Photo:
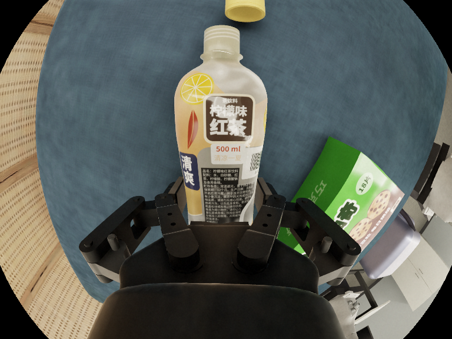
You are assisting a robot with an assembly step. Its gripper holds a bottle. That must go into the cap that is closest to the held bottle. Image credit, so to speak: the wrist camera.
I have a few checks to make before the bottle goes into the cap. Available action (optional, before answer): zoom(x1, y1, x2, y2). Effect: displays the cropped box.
zoom(160, 0, 350, 190)
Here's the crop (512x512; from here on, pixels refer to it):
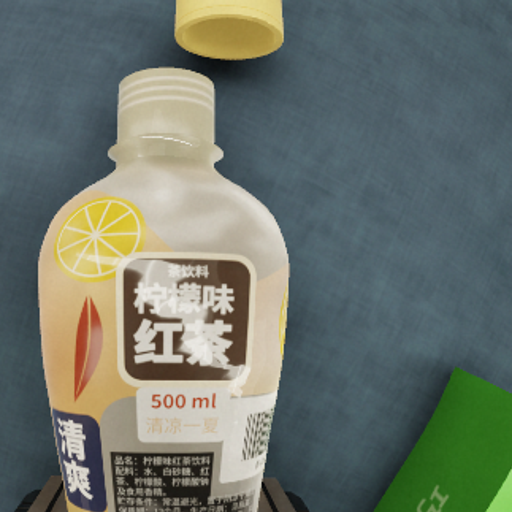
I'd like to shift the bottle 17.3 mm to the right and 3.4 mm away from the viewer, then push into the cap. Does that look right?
No. Tilt the bottle's tail end 4 degrees away from the viewer, pivoting on its leading end. Then make that move, and guide it straight in.
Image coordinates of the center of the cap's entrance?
(229,38)
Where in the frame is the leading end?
(166,88)
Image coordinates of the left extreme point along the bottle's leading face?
(119,90)
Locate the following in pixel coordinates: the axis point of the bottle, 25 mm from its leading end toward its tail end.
(165,168)
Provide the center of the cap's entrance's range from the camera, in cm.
14.9 cm
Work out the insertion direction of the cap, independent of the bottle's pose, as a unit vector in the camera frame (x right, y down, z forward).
[0.01, -0.92, -0.40]
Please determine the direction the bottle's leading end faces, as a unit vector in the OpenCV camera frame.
[0.01, -0.94, -0.34]
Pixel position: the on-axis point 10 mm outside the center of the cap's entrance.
(229,66)
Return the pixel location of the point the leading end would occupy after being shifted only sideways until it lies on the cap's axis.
(229,93)
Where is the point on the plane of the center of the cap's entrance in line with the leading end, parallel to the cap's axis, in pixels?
(167,32)
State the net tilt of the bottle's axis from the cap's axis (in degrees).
4 degrees
